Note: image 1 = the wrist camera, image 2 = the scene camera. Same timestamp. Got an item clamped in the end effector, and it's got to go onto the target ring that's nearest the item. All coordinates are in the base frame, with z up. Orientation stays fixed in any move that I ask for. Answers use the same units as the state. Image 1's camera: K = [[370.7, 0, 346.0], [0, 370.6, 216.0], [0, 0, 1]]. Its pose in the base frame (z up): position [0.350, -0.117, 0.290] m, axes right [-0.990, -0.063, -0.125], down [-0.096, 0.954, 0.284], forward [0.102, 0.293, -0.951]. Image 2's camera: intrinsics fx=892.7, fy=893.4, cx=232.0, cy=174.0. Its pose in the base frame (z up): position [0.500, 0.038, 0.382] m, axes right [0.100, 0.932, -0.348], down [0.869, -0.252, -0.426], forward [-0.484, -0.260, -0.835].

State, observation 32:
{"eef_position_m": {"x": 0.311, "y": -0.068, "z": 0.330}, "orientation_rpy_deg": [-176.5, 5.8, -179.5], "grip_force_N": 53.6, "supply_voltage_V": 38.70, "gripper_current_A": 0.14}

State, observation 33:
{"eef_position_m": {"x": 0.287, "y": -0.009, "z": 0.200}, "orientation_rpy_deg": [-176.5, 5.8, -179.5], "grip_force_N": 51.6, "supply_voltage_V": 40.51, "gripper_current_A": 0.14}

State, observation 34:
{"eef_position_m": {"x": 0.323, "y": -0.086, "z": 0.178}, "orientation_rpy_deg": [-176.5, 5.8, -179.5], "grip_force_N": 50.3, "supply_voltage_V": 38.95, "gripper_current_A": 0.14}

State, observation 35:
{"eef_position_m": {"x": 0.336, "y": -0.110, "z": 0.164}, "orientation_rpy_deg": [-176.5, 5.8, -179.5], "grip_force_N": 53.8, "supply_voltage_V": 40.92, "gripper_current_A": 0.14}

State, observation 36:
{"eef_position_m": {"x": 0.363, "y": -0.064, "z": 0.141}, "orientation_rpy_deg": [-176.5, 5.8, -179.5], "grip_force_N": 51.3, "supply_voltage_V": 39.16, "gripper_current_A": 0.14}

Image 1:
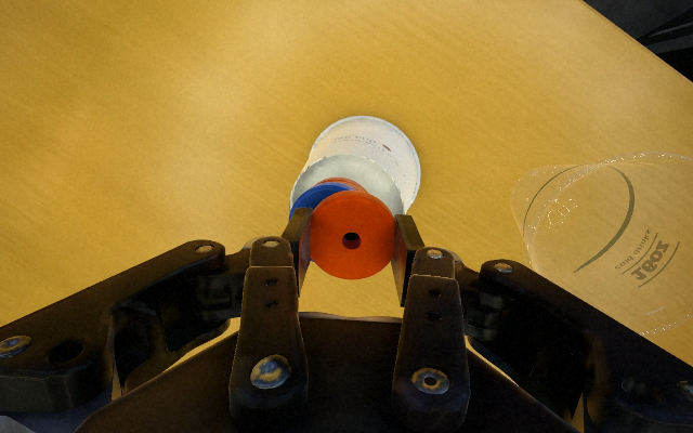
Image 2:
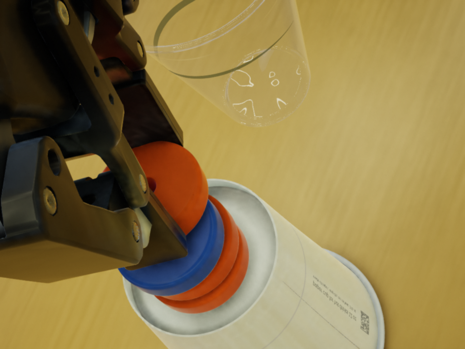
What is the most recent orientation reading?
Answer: [-176.5, 5.8, -179.5]
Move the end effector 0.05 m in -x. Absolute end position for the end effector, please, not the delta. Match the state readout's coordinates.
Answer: {"x": 0.313, "y": -0.064, "z": 0.141}
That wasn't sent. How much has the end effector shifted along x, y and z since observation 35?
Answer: {"x": 0.027, "y": 0.046, "z": -0.023}
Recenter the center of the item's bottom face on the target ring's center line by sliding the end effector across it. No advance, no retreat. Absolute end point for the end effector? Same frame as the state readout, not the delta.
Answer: {"x": 0.373, "y": -0.064, "z": 0.141}
